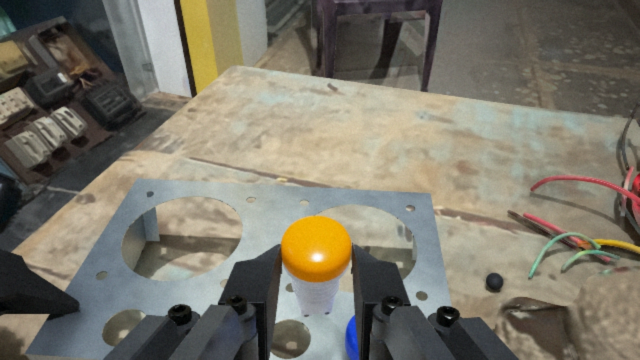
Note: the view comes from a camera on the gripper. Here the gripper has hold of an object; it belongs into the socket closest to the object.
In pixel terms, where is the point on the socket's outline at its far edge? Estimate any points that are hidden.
[288, 319]
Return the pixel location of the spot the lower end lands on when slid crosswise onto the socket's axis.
[286, 309]
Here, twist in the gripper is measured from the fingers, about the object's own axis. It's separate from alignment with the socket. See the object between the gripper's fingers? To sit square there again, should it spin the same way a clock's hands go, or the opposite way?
It should spin the same way as a clock's hands, by 8.3°.
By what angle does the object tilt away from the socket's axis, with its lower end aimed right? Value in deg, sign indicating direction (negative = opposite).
-0.4
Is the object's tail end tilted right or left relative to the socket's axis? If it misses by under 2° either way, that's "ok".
ok
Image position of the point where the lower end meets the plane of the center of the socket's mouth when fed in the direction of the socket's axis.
[315, 334]
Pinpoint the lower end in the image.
[314, 306]
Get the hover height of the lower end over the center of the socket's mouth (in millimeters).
23.0 mm
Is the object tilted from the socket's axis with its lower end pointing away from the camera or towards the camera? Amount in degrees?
away, 6.1°
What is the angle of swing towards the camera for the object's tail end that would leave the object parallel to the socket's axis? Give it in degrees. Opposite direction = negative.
-6.1
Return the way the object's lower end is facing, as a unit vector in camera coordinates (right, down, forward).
[-0.02, 0.71, 0.70]
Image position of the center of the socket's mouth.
[288, 338]
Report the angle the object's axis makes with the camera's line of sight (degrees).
29.8°
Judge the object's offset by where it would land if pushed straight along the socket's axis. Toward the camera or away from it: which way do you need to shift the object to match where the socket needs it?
Toward
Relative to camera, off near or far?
Far
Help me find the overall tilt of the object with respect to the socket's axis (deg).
6.1°
